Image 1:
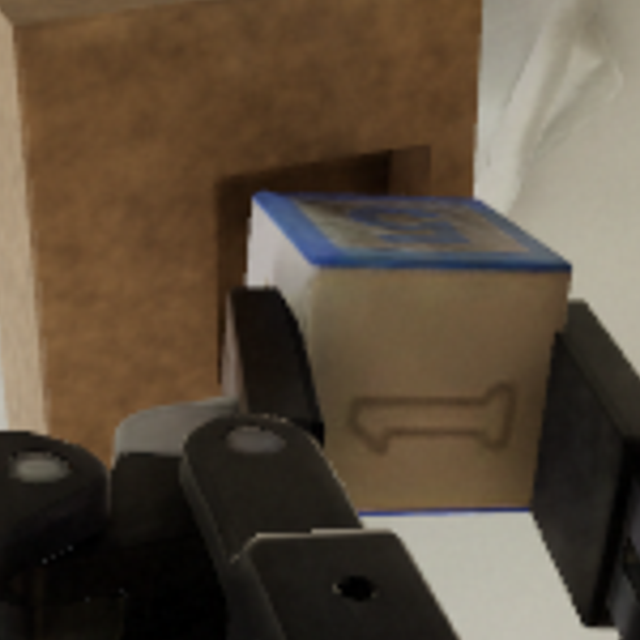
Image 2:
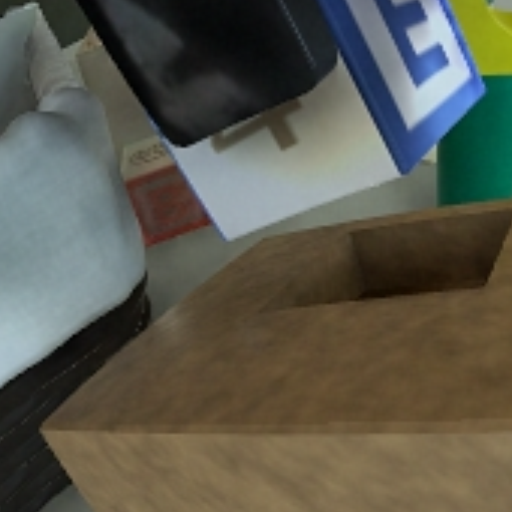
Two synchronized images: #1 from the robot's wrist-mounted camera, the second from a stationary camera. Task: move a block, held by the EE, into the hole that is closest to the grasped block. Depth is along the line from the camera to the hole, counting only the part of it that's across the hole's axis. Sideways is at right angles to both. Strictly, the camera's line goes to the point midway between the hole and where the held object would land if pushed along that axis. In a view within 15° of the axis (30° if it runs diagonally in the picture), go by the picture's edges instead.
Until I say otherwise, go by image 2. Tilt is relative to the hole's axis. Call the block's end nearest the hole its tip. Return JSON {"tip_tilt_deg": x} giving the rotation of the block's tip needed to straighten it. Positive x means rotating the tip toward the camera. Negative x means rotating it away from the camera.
{"tip_tilt_deg": 4}
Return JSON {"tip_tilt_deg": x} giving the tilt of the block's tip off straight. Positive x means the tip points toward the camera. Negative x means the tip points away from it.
{"tip_tilt_deg": -4}
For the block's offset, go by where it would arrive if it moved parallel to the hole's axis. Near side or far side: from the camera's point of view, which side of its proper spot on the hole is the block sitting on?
Near side
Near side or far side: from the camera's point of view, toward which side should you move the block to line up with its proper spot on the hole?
Far side
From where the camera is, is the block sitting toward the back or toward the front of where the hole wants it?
front
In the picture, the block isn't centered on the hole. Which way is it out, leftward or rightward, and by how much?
Leftward, 2.2 mm
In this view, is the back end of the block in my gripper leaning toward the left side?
Yes
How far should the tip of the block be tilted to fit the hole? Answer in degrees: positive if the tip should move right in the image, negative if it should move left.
-13°
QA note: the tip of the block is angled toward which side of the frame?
Right
